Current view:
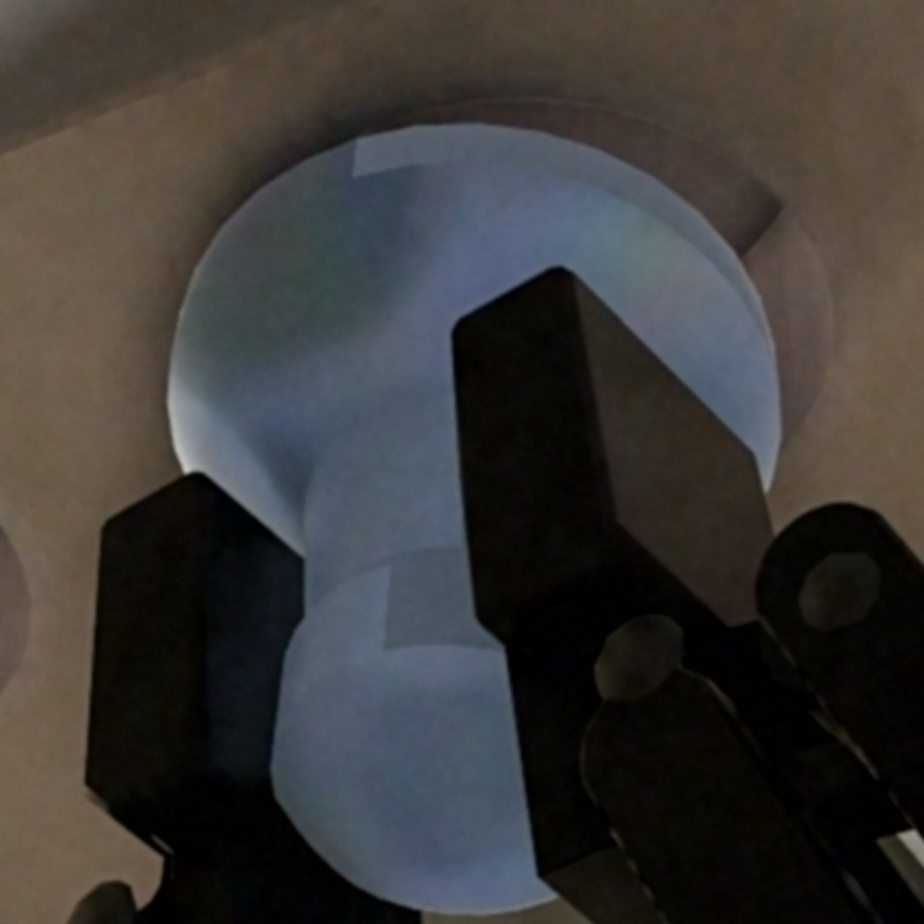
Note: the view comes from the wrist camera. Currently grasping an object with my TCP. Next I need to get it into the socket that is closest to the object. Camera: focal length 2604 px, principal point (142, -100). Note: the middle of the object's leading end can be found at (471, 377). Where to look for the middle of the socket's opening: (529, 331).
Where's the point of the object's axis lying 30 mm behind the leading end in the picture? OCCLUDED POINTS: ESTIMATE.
(453, 752)

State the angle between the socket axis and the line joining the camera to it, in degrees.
42.9°

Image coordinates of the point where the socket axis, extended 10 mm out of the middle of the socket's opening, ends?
(527, 451)

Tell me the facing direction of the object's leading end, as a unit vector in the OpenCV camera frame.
[0.14, -0.45, 0.88]

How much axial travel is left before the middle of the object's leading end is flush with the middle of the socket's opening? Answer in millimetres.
4.7 mm

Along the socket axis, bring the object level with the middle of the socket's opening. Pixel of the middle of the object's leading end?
(473, 322)

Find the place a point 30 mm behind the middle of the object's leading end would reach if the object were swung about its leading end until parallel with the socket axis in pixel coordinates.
(454, 801)

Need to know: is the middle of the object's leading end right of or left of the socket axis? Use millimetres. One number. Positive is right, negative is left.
-3.4

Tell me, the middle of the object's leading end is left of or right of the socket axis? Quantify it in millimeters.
Left, 3.4 mm

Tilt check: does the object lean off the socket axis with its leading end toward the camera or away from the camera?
Away

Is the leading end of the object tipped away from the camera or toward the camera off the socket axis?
Away

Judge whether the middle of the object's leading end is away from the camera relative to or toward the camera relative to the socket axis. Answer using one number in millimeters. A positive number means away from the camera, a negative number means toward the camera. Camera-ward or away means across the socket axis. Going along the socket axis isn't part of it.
-0.5

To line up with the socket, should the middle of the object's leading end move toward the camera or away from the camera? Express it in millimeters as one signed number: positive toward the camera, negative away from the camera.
-0.5
